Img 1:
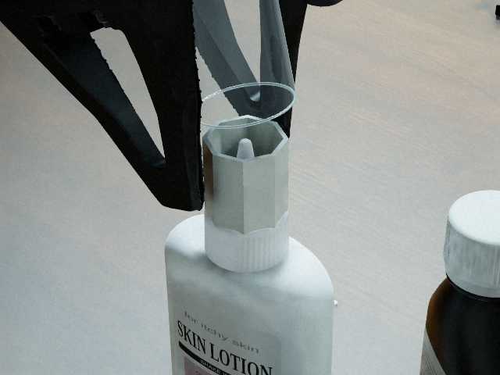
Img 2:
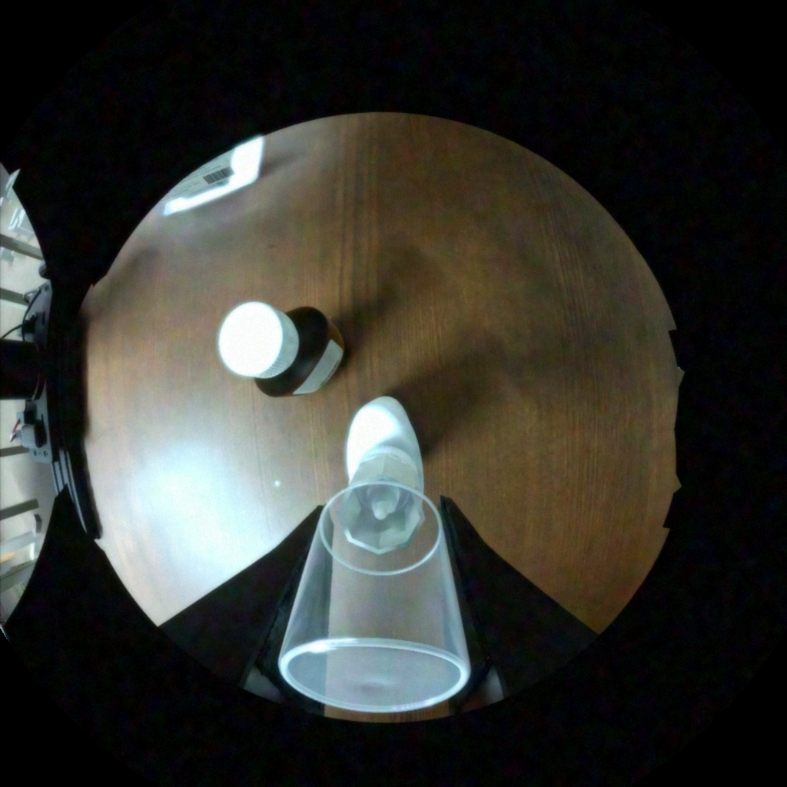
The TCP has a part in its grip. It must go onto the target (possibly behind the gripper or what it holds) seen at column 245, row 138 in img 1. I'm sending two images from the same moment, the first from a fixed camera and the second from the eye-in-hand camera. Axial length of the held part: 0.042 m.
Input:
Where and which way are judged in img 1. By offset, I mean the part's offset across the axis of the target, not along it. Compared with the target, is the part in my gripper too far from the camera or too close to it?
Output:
It's too close to the camera.

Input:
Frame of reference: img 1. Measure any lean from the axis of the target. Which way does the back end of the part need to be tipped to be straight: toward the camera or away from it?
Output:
The back end needs to be tipped toward the camera.

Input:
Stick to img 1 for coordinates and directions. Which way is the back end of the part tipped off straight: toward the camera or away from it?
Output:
The back end is tipped away from the camera.

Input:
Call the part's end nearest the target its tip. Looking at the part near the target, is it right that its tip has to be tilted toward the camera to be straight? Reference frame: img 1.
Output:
No

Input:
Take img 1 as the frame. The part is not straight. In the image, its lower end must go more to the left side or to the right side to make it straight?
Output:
left

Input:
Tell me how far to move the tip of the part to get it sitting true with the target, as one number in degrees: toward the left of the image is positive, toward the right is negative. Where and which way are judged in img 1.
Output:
10°

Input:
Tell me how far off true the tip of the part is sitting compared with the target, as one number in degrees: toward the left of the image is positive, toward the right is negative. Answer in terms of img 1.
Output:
-10°
